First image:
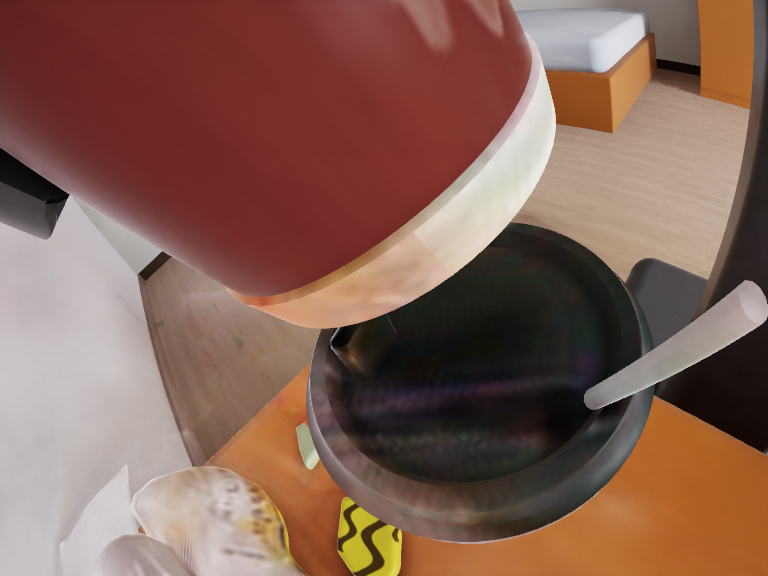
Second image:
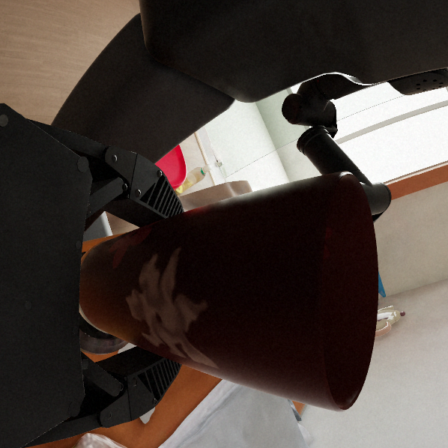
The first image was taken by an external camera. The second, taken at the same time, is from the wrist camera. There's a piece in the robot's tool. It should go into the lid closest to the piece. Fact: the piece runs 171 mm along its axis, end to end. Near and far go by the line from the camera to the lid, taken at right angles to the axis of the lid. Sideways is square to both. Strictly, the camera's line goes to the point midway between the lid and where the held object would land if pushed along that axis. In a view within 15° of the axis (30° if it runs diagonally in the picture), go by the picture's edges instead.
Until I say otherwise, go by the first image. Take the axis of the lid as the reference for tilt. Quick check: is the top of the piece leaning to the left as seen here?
Yes.

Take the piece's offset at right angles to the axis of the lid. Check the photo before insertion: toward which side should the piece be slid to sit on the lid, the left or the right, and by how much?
The right, 4 mm

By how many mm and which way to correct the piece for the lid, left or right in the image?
4 mm right

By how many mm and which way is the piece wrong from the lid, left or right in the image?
4 mm left

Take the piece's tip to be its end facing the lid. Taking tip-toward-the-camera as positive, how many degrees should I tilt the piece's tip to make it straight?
4.8 degrees

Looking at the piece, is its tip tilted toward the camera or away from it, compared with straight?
away

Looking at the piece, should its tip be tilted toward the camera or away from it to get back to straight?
toward

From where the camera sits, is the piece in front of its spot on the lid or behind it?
behind

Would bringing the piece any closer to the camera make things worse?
No
